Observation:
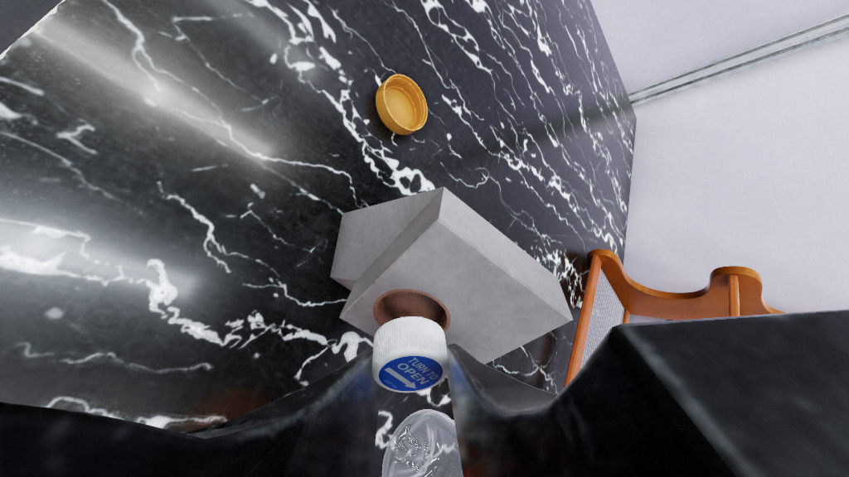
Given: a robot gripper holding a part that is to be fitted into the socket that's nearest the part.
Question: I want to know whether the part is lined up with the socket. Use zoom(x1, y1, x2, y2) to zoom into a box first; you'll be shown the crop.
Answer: zoom(360, 250, 490, 380)
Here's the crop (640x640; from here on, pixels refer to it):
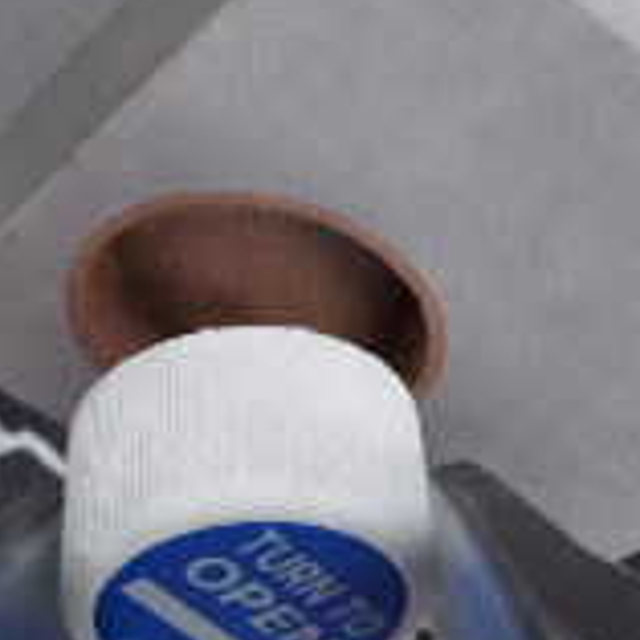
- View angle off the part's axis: 54°
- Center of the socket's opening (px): (252,328)
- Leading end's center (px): (244,439)
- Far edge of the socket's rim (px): (232,432)
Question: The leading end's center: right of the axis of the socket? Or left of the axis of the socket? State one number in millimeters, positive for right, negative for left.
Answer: 1
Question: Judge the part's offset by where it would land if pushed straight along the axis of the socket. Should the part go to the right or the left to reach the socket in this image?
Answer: The left
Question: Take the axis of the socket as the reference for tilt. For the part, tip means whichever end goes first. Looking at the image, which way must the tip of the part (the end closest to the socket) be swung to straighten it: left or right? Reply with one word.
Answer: right
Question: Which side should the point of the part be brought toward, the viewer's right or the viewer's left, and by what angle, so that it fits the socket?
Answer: The viewer's right, 12°
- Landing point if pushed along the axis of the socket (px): (257,373)
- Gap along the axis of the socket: 7 mm
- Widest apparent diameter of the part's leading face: 349 px
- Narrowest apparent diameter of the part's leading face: 215 px
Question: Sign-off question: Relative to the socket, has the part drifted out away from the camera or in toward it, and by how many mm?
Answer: Out away from the camera, 6 mm
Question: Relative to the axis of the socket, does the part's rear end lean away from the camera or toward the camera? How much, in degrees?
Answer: Toward, 2°
